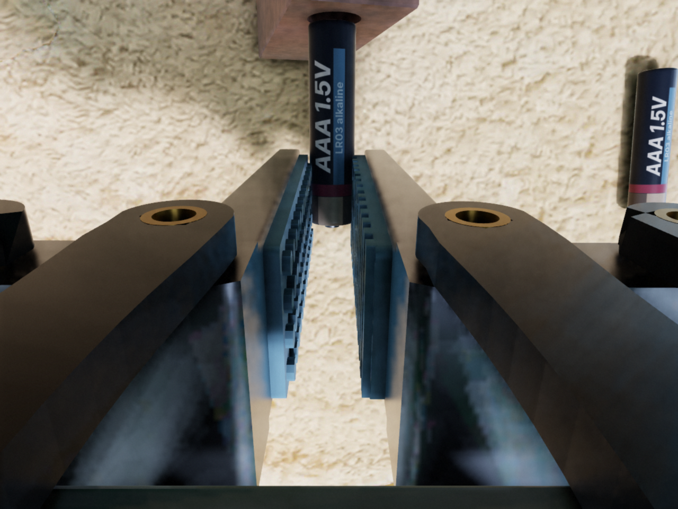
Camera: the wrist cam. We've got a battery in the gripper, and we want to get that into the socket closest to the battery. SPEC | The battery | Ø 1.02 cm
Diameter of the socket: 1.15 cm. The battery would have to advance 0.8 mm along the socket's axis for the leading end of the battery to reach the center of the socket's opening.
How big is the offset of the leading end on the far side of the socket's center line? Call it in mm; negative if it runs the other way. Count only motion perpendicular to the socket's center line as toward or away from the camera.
-0.2

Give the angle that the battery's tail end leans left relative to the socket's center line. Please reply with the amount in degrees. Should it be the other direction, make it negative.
+1

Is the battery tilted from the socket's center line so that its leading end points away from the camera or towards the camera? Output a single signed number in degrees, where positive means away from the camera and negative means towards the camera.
-3
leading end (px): [332, 23]
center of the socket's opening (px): [334, 19]
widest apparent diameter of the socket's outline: 54 px
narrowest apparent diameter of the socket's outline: 15 px
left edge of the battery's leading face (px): [308, 22]
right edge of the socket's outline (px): [361, 19]
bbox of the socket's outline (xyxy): [307, 11, 361, 26]
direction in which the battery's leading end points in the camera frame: [0.00, -0.97, -0.26]
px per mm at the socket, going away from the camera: 1.3
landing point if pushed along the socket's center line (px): [332, 19]
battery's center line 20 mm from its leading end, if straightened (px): [333, 119]
